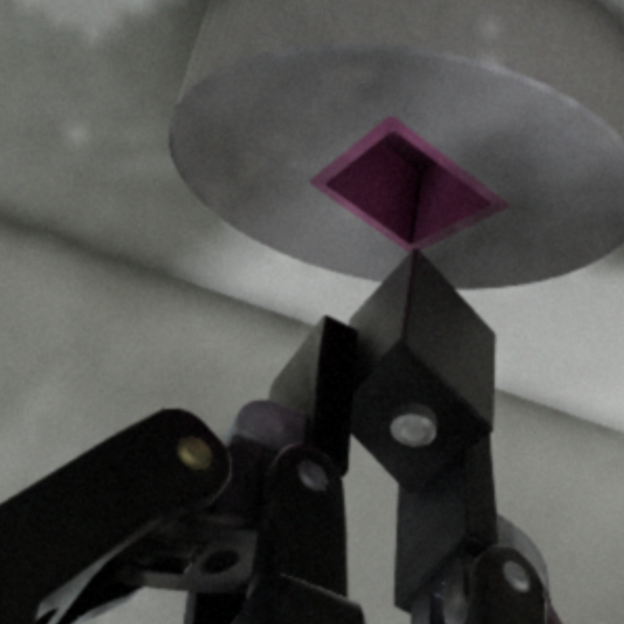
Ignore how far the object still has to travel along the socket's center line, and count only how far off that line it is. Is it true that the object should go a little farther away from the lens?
No
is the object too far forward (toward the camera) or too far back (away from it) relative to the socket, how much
too far back, 25.0 mm
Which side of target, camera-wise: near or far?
Far.
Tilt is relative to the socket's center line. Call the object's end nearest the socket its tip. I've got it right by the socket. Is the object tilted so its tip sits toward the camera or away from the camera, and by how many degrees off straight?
Tip away from the camera, 26°
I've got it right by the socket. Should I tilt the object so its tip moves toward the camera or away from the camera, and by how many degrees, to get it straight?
Tip toward the camera, 26°
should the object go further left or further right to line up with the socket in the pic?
further left
